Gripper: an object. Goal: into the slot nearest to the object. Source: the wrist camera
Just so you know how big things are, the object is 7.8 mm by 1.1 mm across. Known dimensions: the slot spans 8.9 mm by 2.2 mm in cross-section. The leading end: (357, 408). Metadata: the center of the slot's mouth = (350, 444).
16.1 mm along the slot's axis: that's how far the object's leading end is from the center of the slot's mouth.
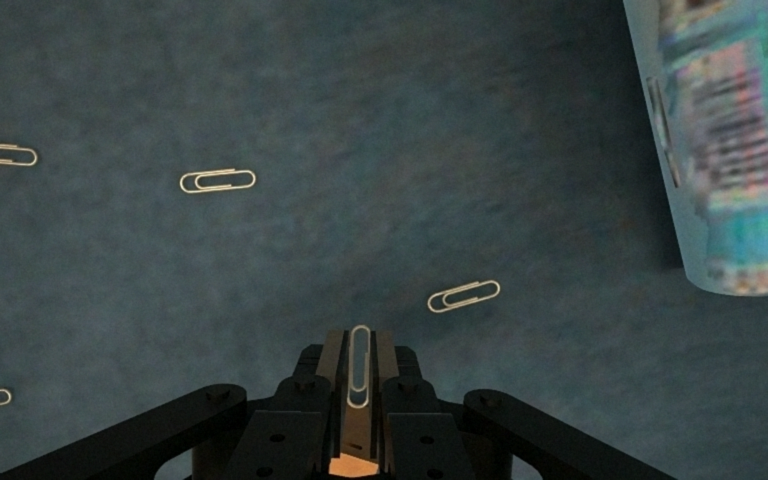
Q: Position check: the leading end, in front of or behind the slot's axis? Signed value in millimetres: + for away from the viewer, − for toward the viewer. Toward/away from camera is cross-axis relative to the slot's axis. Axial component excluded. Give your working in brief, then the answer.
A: Leading end at (357, 408), slot at (350, 444)
Gap along the axis ≈ 16.1 mm
Pushed straight in, it lands at (343, 451)
Its miss has a component of 8.8 px toward the viewer
Scale that way ≈ 1.67 px/mm
Offset = 8.8 / 1.67 = 5.3 mm
Answer: -5.3

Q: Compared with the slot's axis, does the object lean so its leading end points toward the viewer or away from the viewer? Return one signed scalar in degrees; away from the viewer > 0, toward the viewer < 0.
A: 3

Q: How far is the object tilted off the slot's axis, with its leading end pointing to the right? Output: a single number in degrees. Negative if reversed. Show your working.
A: Leading end at (357, 408)
20 mm back along its center line: (359, 350)
If it were straight, that would be at (376, 353)
The difference has a component of 16.7 px to the left
At about 3.1 px/mm, that's 16.7 / 3.1 = 5.4 mm
Its tail end leans asin(5.4 / 20) = 16° that way, so its leading end points to the right
Answer: 16
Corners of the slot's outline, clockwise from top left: (338, 438), (362, 446), (362, 450), (337, 442)
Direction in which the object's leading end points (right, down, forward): [-0.04, 0.98, 0.17]
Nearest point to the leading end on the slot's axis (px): (364, 402)
